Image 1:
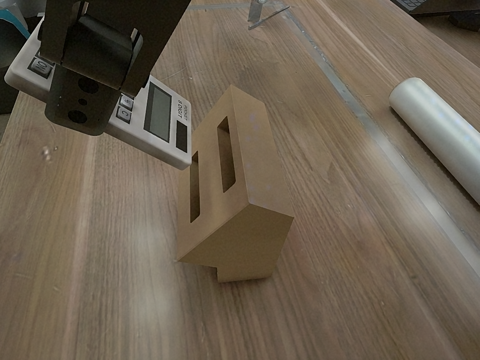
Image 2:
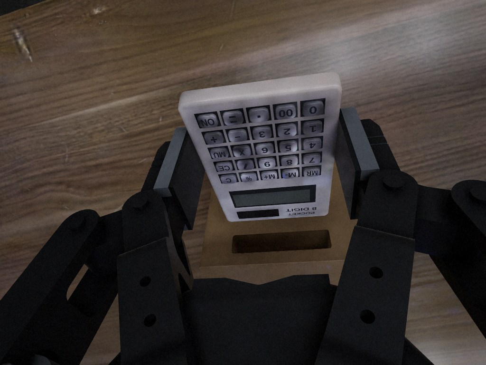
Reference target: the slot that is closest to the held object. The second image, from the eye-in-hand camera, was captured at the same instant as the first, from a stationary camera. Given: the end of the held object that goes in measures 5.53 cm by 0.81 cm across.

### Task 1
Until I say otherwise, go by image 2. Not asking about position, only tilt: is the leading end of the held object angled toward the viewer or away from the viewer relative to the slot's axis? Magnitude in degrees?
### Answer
11 degrees away

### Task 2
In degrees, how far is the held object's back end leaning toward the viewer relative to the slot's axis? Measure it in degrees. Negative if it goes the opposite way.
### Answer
+11
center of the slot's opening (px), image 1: x=225, y=151
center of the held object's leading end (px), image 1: x=188, y=135
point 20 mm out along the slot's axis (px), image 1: x=199, y=140
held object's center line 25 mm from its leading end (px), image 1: x=152, y=113
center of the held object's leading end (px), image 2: x=276, y=213
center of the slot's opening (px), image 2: x=280, y=241
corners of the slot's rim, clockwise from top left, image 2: x=232, y=235, x=328, y=229, x=332, y=248, x=231, y=253
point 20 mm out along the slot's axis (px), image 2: x=277, y=221
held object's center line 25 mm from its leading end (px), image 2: x=272, y=188
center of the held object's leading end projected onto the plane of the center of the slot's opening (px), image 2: x=280, y=242
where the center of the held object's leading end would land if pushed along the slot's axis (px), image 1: x=225, y=150
